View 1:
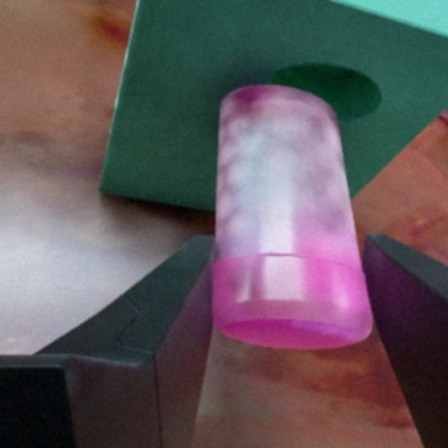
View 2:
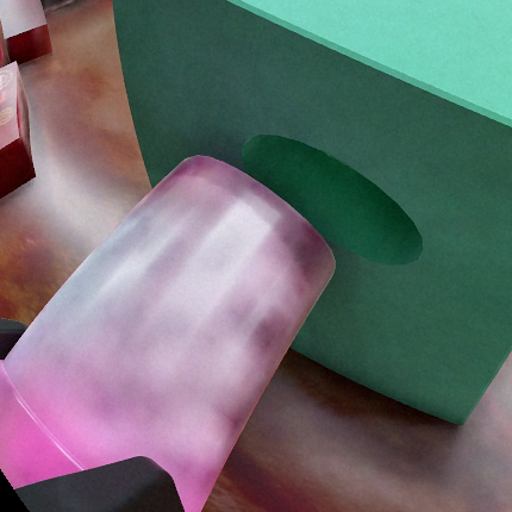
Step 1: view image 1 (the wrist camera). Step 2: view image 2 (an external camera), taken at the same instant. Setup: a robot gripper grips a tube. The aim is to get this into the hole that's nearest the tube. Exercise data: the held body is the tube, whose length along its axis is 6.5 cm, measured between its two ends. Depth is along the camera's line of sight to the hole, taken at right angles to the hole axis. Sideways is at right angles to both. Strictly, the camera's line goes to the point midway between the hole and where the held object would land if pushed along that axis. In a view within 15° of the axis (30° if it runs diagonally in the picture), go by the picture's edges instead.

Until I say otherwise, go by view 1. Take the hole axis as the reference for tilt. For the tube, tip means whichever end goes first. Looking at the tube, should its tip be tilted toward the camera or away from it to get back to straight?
away
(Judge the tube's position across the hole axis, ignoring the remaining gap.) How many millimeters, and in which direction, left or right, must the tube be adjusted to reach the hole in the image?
13 mm, right
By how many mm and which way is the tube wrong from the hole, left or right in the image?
13 mm left
